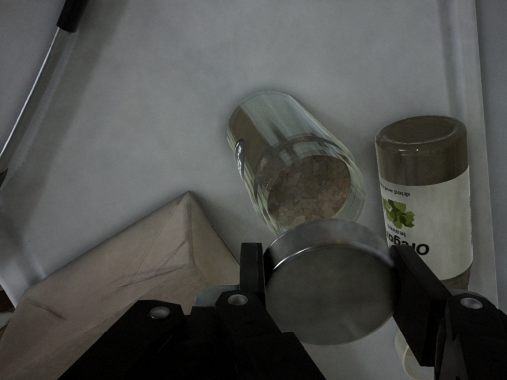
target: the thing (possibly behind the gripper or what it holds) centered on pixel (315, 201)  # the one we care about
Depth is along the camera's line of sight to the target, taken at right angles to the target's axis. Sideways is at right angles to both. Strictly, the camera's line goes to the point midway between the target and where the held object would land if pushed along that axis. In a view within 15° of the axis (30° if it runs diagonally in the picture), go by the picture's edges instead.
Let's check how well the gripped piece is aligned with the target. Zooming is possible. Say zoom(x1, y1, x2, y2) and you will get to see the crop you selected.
zoom(190, 100, 470, 380)
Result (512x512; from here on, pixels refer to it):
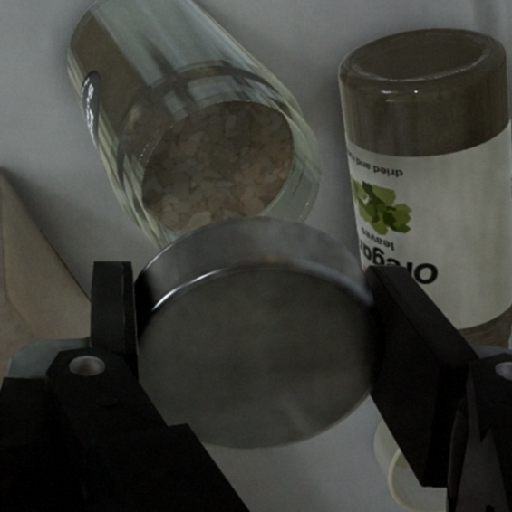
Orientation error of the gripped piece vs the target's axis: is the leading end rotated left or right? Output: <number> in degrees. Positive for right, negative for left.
11
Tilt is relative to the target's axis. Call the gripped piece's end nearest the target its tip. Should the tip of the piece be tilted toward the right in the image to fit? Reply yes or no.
no
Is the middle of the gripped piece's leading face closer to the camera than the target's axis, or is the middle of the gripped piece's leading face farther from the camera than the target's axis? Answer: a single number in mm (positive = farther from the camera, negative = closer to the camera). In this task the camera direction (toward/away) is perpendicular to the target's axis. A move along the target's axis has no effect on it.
12.8
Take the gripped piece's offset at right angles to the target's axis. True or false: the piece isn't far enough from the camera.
False
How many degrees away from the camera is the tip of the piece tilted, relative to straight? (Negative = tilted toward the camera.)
-3°
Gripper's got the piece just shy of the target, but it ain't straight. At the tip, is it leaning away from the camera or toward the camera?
Toward
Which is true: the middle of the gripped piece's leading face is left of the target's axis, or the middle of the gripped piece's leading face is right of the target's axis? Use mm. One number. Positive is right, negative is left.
-10.0
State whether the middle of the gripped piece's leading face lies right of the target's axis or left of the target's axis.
Left
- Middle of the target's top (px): x=228, y=184
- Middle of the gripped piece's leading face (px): x=247, y=315
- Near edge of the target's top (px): x=182, y=107
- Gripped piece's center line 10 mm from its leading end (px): x=255, y=353
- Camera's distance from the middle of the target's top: 18.3 cm
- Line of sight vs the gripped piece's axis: 42°
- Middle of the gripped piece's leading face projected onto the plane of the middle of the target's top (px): x=214, y=257
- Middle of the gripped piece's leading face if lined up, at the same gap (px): x=263, y=236
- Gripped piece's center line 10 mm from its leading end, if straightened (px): x=264, y=346
